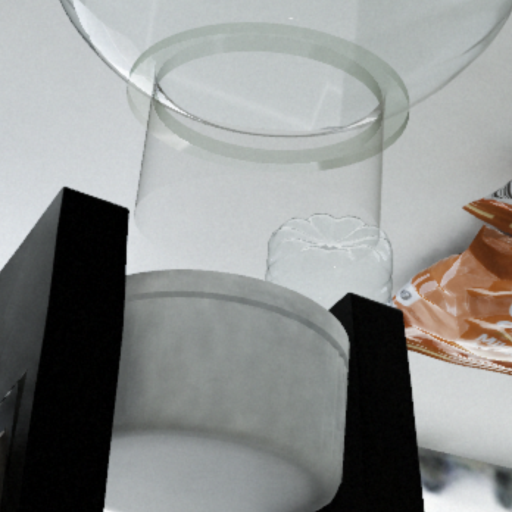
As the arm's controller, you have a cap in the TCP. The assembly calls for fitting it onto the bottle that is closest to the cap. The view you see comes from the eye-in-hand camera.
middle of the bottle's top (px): (267, 112)
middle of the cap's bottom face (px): (208, 340)
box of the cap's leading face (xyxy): [65, 269, 348, 399]
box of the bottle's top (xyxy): [125, 36, 408, 174]
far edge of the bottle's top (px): (259, 174)
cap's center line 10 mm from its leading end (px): (197, 434)
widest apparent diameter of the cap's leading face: 284 px
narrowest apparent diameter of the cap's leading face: 127 px
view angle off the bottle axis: 61°
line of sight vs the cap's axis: 64°
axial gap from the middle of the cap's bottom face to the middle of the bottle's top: 23 mm
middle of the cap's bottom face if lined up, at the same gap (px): (248, 320)
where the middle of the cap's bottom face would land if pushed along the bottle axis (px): (229, 140)
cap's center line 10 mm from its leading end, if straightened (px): (197, 439)
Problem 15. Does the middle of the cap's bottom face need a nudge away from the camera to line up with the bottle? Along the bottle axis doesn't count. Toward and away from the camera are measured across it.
no
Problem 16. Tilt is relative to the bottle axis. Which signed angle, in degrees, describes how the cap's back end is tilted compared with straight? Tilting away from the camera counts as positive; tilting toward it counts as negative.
-8°
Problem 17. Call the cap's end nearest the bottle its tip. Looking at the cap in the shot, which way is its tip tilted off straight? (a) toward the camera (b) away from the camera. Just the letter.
b
